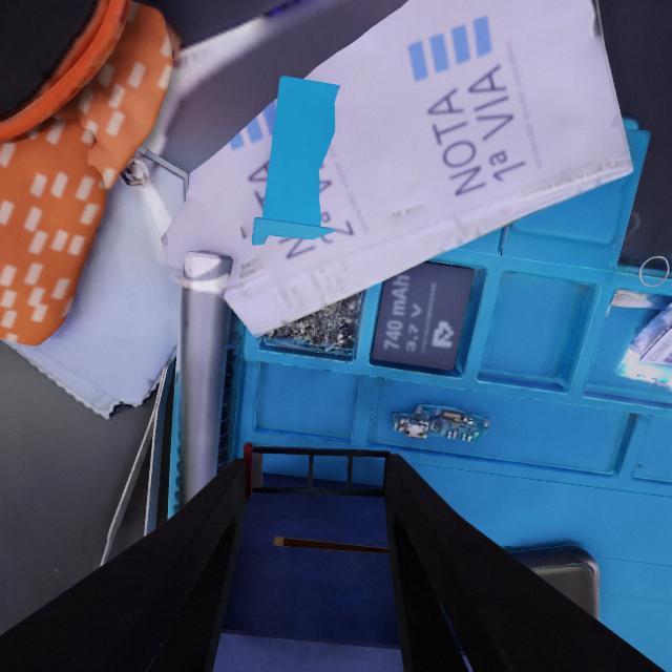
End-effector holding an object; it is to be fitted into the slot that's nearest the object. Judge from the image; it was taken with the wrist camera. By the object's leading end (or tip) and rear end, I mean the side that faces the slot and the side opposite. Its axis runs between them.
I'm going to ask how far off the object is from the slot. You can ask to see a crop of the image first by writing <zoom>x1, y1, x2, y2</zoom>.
<zoom>50, 272, 450, 672</zoom>
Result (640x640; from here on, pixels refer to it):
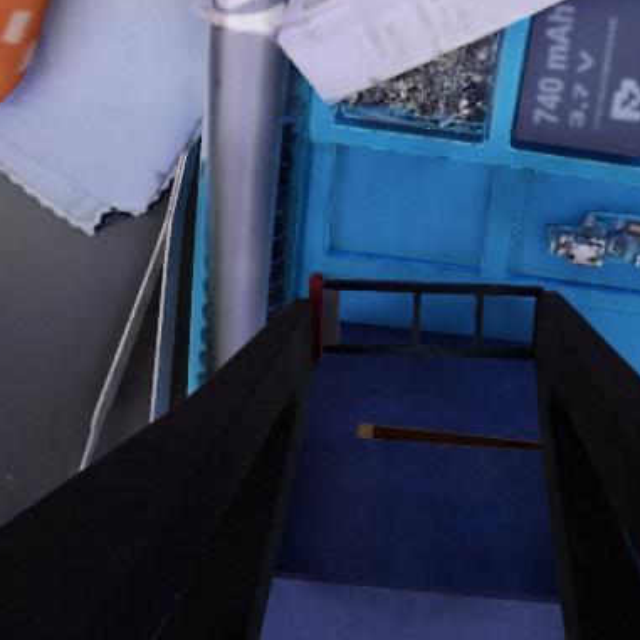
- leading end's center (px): (424, 362)
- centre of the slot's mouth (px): (473, 442)
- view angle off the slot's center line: 49°
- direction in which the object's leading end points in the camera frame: [-0.05, 0.98, 0.20]
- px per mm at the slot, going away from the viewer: 3.7
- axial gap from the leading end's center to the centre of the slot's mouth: 24.7 mm
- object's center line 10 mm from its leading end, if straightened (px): (431, 313)
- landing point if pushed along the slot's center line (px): (407, 477)
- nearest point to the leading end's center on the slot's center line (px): (492, 336)

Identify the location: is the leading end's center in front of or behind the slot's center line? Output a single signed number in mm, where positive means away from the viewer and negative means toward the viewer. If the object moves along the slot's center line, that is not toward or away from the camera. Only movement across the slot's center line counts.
-11.9

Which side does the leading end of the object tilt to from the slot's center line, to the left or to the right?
right

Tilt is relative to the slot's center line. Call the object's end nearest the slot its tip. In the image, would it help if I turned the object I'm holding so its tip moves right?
No
